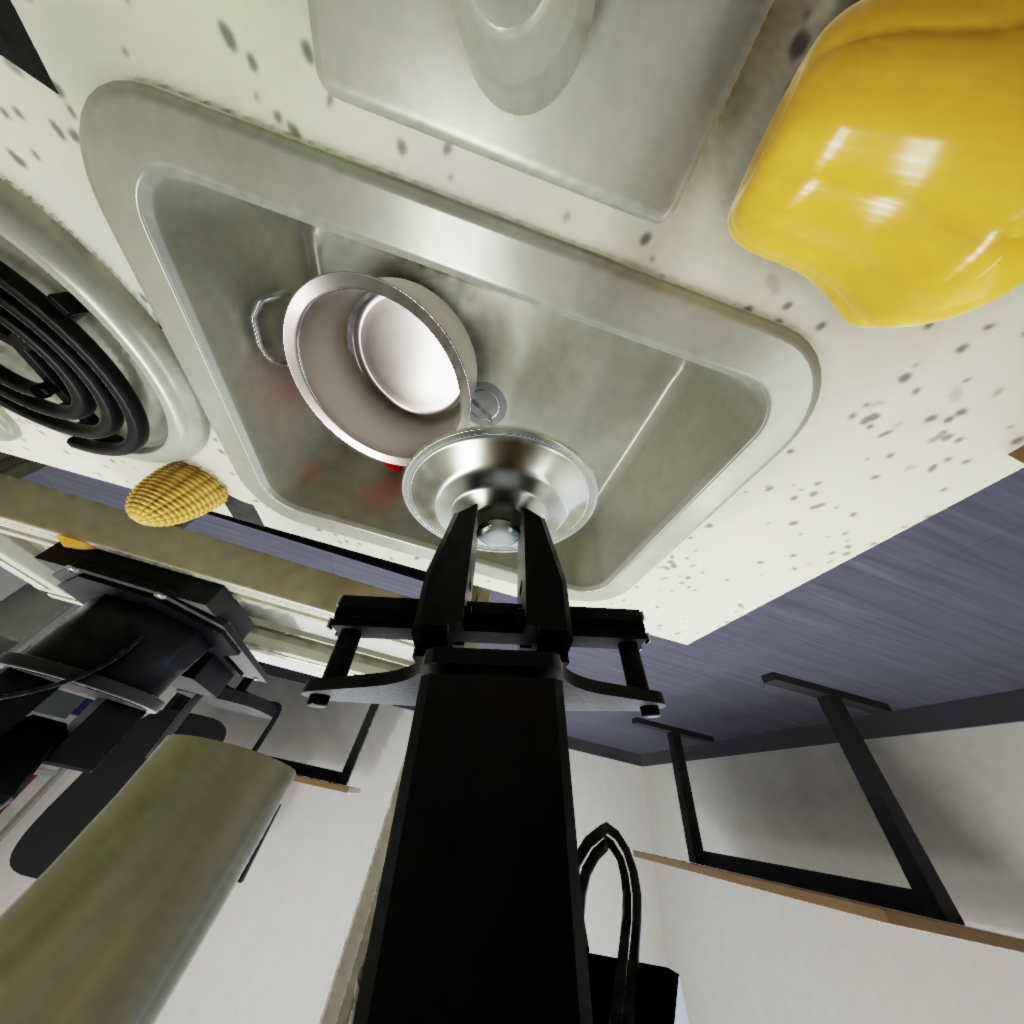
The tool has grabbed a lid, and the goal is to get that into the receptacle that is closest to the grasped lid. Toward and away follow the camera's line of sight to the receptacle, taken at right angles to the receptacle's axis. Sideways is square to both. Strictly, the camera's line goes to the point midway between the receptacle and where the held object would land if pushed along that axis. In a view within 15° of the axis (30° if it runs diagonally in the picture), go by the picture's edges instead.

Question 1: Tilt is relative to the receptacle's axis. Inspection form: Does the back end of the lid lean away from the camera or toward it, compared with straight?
The back end leans 6° away from the camera.
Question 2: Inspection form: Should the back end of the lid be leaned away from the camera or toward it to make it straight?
The back end should be leaned 6° toward the camera.
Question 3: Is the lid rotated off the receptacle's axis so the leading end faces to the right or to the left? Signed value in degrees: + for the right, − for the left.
-10
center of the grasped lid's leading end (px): [500, 502]
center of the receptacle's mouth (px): [453, 465]
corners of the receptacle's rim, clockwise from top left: [107, 145], [795, 394], [596, 597], [269, 503]
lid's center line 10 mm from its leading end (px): [499, 520]
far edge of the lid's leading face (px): [476, 547]
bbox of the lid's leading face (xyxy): [403, 424, 596, 549]
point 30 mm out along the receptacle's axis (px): [434, 504]
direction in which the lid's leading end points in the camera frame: [0.02, -0.80, 0.60]
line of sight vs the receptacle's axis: 40°
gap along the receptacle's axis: 20.5 mm
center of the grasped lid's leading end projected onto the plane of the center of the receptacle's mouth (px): [507, 476]
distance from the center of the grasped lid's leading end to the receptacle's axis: 28.6 mm
